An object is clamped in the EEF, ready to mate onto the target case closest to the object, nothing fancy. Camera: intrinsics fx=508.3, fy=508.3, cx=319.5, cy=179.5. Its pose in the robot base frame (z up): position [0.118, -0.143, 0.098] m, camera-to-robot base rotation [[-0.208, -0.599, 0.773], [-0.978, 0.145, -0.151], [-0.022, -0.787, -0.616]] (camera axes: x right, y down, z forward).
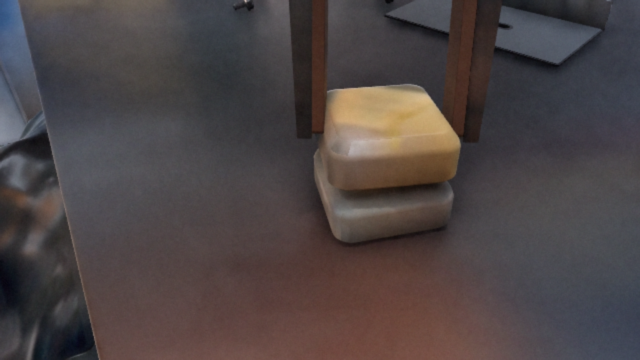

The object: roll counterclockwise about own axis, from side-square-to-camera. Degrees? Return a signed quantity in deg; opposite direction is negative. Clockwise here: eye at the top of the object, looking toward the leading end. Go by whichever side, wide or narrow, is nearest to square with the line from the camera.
+16
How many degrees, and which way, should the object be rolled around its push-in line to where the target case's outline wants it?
4° counterclockwise.
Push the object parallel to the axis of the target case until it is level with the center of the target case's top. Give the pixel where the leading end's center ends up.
(380, 162)
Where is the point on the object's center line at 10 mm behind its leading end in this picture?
(382, 120)
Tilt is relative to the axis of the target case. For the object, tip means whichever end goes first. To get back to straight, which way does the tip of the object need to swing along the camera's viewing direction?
Away from the camera
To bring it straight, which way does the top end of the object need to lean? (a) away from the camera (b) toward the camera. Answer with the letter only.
b
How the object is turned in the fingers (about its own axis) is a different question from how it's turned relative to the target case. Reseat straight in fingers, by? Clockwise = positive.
+12°
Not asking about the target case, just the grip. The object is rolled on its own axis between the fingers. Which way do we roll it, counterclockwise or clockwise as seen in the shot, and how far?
Clockwise, 12°
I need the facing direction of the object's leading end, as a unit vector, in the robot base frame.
[-0.04, 0.02, -1.00]
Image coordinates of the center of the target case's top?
(380, 161)
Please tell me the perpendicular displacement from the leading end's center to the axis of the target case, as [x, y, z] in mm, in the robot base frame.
[0.5, -0.3, 0.0]
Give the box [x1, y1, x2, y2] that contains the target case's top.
[317, 126, 452, 203]
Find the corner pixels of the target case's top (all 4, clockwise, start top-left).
(317, 139), (412, 126), (452, 186), (341, 203)
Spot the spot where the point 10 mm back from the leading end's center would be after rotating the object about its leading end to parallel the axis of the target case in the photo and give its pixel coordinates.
(382, 121)
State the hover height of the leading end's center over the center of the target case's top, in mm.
3.4 mm
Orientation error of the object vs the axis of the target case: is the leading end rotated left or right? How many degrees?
0°
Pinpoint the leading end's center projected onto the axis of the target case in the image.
(381, 151)
